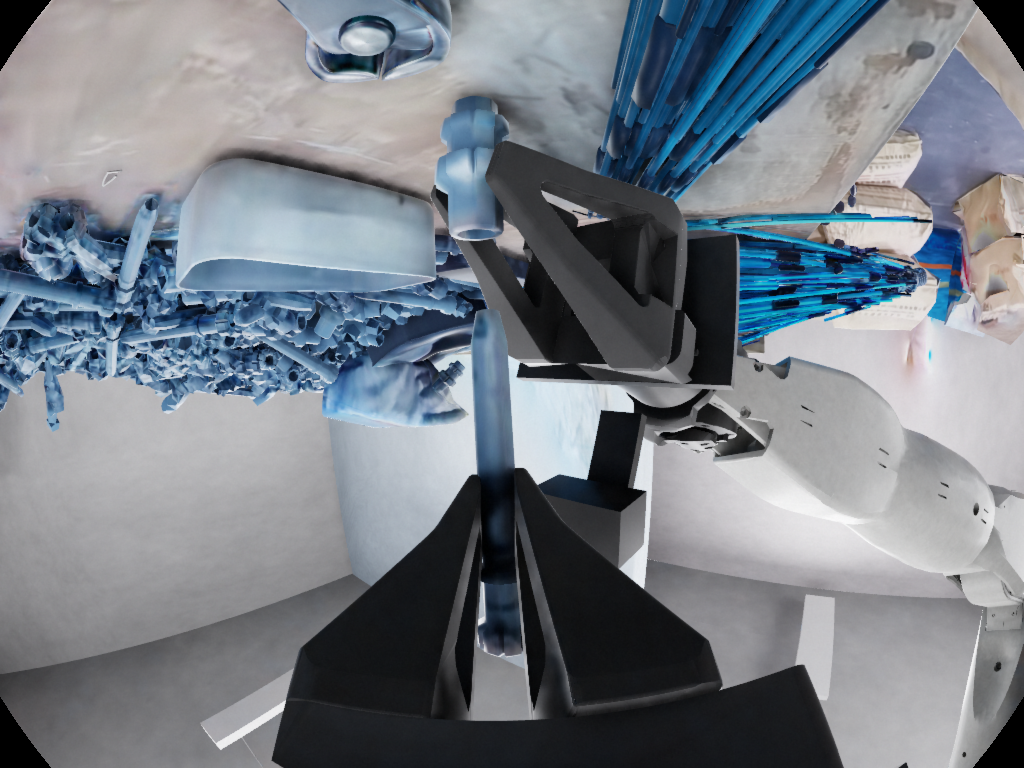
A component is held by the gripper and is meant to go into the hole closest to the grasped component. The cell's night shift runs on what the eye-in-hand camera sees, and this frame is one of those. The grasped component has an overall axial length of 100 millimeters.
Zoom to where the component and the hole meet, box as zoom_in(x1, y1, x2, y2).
zoom_in(380, 150, 650, 420)
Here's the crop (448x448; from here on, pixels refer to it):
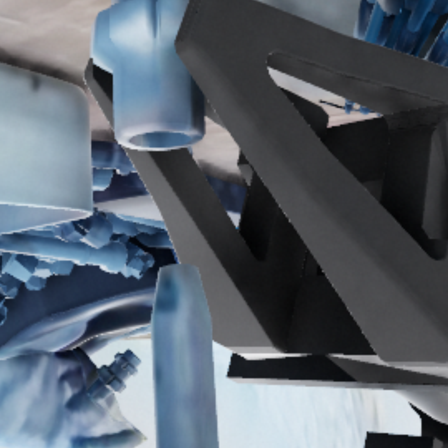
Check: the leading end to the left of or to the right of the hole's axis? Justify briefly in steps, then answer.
Leading end at (178,269), hole at (160,139)
Gap along the axis ≈ 21.7 mm
Pushed straight in, it lands at (173,147)
Its miss has a component of 13.0 px to the right
Scale that way ≈ 5.84 px/mm
Offset = 13.0 / 5.84 = 2.2 mm
So: right
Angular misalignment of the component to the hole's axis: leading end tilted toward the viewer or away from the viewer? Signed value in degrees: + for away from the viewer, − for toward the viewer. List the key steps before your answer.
If it were straight, the component would be seen about 86° from end-on
It's seen about 75° from end-on
Its rear end leans 86 - 75 = 11° toward the viewer, so its leading end points away from the viewer
So: 11
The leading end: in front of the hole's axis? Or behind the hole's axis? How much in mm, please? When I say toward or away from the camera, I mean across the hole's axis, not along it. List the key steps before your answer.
Leading end at (178,269), hole at (160,139)
Gap along the axis ≈ 21.7 mm
Pushed straight in, it lands at (173,147)
Its miss has a component of 8.8 px away from the viewer
Scale that way ≈ 1.47 px/mm
Offset = 8.8 / 1.47 = 6.0 mm
So: behind, 6.0 mm
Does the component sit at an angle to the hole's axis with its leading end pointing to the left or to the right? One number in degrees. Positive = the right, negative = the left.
0
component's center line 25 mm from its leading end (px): (185,413)
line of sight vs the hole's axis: 75°
